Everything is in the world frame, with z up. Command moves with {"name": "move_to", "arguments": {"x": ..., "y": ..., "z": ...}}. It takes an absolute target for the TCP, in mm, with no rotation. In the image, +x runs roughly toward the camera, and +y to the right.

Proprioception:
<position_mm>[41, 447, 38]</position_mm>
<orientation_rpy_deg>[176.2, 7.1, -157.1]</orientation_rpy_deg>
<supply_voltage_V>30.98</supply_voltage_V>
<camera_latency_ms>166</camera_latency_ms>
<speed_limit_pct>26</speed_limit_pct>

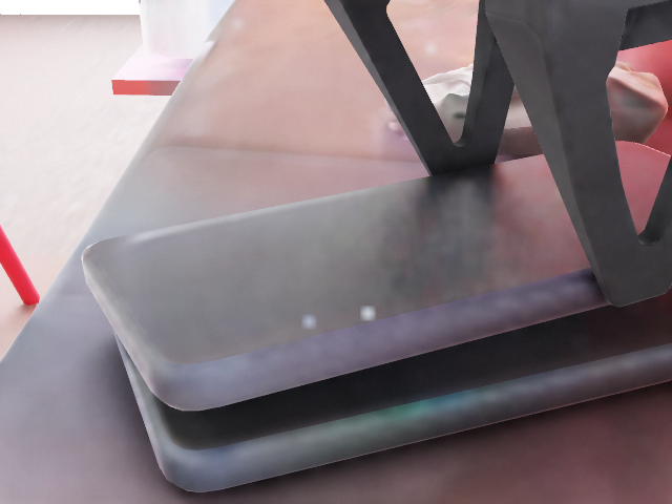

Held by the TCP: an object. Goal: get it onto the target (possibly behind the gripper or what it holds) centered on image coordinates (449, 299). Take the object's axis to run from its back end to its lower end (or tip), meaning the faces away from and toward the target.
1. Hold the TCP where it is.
{"name": "move_to", "arguments": {"x": 41, "y": 447, "z": 38}}

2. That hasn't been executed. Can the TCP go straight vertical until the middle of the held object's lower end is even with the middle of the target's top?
{"name": "move_to", "arguments": {"x": 41, "y": 447, "z": 25}}
